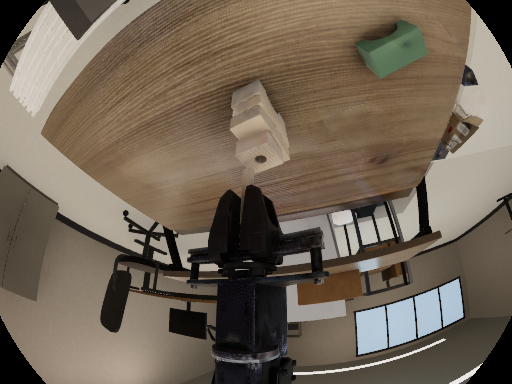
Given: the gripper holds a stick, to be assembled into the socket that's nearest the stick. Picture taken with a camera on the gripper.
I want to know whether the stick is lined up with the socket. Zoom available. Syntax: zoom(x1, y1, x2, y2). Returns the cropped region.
zoom(200, 130, 300, 230)
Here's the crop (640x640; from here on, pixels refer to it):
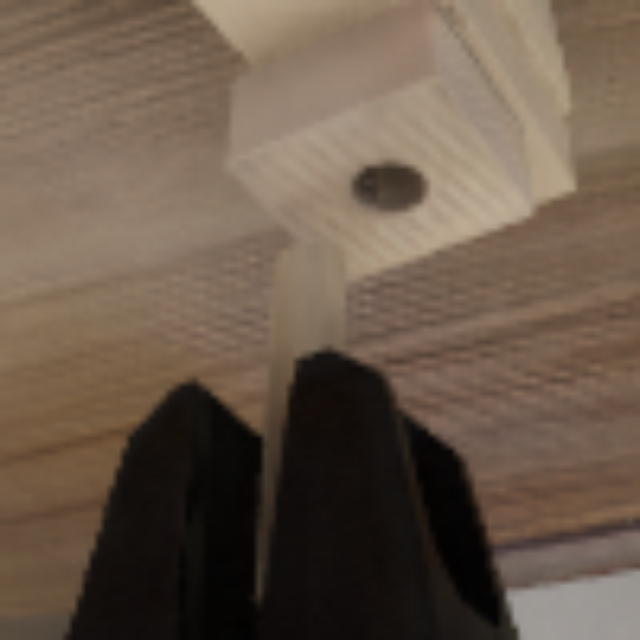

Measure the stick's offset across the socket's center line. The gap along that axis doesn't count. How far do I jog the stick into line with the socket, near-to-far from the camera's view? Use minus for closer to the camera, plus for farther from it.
-6.9 mm

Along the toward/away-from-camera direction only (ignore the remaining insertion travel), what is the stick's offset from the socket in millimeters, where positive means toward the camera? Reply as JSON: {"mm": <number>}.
{"mm": -6.9}

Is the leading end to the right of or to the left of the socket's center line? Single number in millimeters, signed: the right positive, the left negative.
-10.3

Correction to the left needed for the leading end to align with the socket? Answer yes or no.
No

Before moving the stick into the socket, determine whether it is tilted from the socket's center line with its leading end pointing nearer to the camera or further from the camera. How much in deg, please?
Further, 0.5°

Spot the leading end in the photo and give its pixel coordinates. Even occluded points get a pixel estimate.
(309, 264)

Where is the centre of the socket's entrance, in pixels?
(389, 190)

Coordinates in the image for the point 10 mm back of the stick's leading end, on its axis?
(307, 326)

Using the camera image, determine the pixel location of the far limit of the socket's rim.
(388, 215)

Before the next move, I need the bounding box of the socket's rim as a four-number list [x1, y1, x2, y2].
[351, 164, 426, 215]

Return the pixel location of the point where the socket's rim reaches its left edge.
(351, 191)

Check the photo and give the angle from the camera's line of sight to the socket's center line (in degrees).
48.0°

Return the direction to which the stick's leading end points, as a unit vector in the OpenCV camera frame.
[0.01, -0.84, 0.55]

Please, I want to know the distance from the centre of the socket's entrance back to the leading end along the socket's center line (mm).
6.3 mm

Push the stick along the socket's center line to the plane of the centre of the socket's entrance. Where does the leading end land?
(310, 227)
